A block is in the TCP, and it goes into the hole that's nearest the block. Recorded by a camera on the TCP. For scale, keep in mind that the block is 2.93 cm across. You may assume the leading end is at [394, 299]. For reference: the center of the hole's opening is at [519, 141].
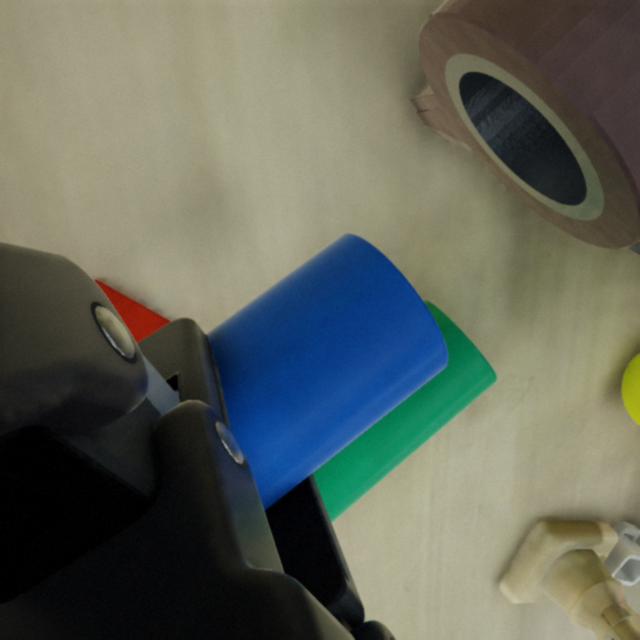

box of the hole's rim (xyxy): [458, 71, 586, 205]
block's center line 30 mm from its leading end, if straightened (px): [270, 414]
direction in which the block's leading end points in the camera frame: [0.79, -0.59, 0.15]
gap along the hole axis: 36.3 mm
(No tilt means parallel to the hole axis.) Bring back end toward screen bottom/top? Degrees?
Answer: Toward screen bottom, 6°
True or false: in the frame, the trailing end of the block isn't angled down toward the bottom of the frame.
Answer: True
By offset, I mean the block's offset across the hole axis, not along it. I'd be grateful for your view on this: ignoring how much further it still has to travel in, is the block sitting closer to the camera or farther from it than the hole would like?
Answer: closer
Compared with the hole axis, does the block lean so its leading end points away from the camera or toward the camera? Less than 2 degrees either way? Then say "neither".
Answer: away
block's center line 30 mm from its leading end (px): [256, 404]
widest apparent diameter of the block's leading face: 169 px
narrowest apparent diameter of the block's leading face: 43 px
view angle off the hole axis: 71 degrees
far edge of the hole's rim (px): [501, 160]
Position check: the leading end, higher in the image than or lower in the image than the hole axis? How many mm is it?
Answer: lower, 5.5 mm
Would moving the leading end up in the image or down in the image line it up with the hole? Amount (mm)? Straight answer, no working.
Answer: up, 5.5 mm
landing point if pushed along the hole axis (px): [549, 156]
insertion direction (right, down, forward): [0.73, -0.68, -0.06]
